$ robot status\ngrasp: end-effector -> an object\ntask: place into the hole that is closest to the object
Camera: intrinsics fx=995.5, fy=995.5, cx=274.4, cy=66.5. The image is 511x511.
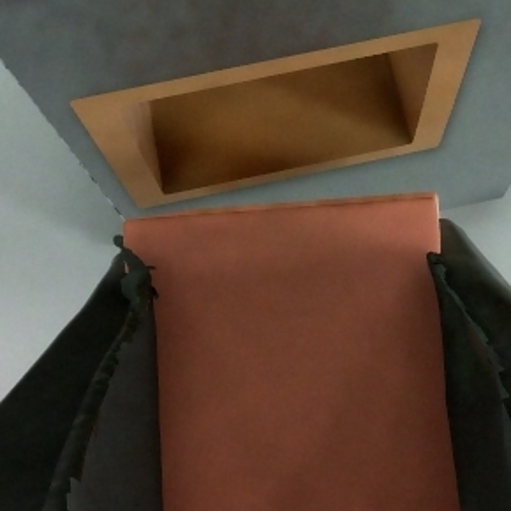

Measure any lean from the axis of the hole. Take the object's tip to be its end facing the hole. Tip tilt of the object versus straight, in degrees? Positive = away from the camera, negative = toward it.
-16°
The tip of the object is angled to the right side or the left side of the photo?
It is angled to the right side.
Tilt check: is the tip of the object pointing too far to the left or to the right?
right
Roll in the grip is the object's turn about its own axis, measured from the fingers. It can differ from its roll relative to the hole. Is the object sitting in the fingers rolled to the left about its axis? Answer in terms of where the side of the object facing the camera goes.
Yes
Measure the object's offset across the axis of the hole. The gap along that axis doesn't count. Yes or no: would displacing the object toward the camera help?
Yes
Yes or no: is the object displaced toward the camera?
No
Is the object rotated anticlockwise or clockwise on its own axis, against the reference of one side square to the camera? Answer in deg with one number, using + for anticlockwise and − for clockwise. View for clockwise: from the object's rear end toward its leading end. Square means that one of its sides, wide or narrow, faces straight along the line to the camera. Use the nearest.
+8
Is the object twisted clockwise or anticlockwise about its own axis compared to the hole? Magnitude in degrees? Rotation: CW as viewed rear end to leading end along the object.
Anticlockwise, 9°
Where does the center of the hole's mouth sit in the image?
[284, 128]
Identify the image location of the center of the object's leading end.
[297, 203]
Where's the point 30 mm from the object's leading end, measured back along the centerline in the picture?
[316, 451]
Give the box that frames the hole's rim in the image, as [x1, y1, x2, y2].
[114, 41, 440, 195]
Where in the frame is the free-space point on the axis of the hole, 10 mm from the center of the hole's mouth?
[300, 203]
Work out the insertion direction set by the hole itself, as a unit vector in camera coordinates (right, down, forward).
[-0.20, -0.90, 0.38]
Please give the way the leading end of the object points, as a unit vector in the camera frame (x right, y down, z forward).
[-0.08, -0.99, 0.12]
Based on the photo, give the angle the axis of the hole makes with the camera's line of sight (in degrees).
71°
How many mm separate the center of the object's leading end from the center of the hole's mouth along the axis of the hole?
9 mm
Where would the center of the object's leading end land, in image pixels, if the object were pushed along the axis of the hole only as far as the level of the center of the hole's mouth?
[282, 135]
